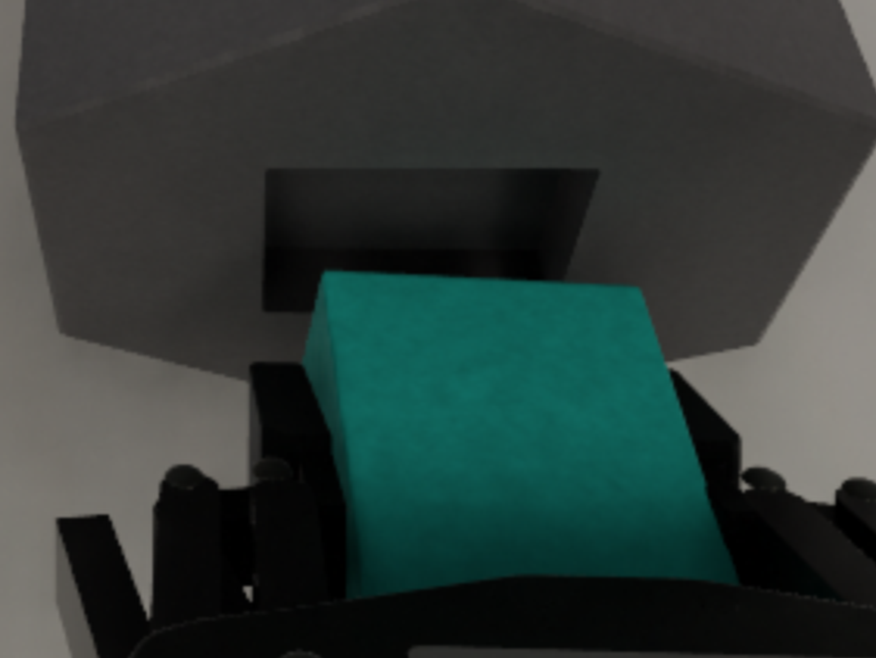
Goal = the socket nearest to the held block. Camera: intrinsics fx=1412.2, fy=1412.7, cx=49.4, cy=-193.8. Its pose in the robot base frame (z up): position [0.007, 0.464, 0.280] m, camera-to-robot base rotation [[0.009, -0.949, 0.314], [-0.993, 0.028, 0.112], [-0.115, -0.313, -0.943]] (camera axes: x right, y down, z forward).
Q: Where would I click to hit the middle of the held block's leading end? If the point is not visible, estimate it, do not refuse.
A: (451, 364)
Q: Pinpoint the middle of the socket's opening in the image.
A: (417, 247)
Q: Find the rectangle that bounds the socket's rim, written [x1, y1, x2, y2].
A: [262, 168, 601, 316]
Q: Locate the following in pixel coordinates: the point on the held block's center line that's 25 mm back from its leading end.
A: (489, 555)
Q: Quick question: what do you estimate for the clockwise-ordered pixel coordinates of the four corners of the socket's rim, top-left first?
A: (265, 168), (601, 168), (551, 316), (262, 312)
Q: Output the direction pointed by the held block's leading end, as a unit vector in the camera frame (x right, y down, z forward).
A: [0.04, -0.60, 0.80]
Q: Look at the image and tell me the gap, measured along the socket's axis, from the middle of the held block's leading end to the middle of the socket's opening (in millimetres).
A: 12 mm
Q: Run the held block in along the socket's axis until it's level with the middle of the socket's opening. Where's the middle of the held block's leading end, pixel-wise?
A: (438, 277)
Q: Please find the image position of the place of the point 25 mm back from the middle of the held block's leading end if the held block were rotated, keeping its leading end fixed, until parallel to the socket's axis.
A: (479, 567)
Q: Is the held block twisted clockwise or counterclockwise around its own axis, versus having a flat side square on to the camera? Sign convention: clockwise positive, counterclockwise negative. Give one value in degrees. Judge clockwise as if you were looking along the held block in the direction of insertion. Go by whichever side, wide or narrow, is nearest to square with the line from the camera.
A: 17
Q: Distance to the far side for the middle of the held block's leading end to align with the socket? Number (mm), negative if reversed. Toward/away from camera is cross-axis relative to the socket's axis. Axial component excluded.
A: -9
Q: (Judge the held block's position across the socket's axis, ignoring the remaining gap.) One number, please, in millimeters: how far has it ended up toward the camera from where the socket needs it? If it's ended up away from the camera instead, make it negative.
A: -9 mm
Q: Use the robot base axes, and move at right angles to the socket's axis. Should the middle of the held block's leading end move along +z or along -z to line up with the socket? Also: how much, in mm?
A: +z, 8 mm
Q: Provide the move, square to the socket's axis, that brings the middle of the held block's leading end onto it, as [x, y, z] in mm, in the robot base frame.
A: [3.9, 3.7, 7.9]
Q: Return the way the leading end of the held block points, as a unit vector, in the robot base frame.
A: [0.82, 0.03, -0.57]
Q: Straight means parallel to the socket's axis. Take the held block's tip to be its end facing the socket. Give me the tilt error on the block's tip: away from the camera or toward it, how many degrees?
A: Away from the camera, 8°
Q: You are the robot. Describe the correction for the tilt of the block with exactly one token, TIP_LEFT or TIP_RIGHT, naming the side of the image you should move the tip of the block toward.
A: TIP_RIGHT
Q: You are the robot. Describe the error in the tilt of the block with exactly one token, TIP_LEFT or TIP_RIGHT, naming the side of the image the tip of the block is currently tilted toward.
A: TIP_LEFT
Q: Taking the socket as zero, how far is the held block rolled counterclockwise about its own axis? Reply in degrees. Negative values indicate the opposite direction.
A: -6
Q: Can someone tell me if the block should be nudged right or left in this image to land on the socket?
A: It should be nudged left.
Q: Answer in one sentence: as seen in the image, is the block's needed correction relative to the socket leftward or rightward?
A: Its needed correction is leftward.
